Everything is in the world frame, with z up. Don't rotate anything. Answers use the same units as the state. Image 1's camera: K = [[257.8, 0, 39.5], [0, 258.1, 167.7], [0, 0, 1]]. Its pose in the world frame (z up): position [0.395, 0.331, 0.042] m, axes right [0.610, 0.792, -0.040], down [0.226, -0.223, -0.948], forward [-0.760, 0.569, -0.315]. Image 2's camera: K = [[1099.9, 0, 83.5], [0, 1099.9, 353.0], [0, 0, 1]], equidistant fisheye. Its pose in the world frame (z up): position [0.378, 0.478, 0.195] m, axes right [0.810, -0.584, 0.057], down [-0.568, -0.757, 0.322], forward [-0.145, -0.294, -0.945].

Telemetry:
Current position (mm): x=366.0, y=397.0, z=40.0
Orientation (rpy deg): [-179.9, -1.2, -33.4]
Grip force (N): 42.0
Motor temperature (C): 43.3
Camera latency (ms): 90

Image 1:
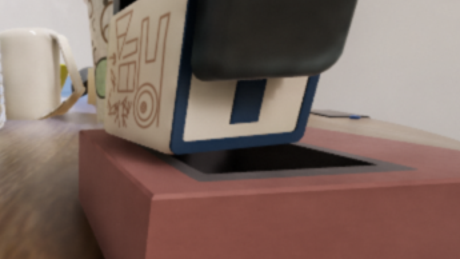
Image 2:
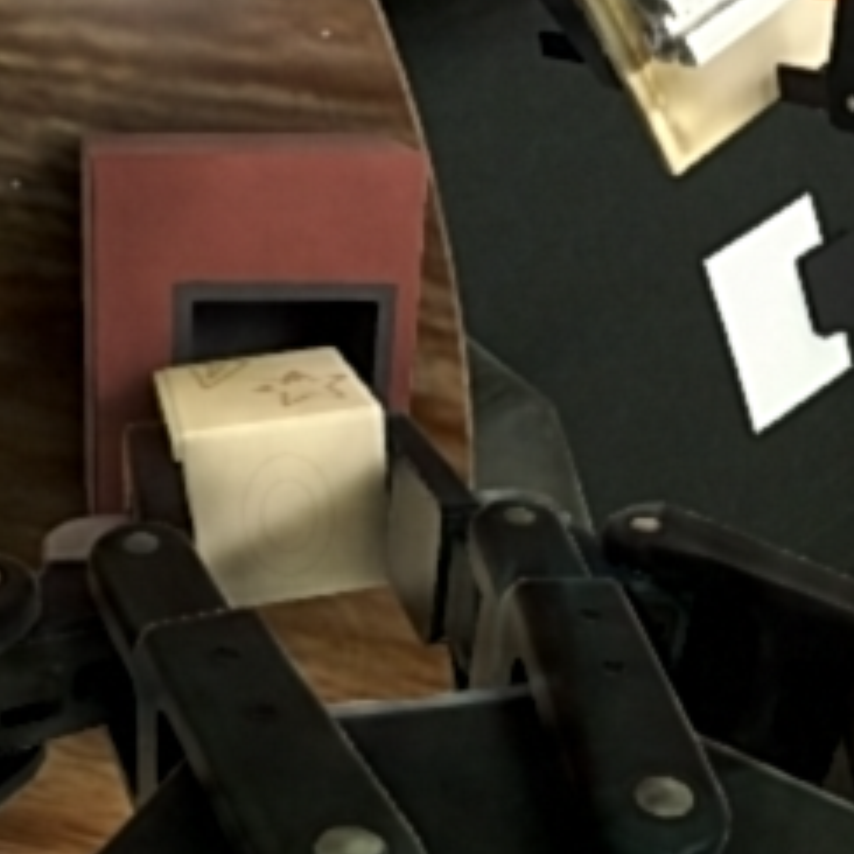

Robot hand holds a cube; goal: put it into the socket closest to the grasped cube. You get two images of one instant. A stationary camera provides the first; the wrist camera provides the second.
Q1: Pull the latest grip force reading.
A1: 42.0 N
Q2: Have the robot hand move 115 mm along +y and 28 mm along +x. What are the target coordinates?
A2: x=394.0, y=512.0, z=40.0
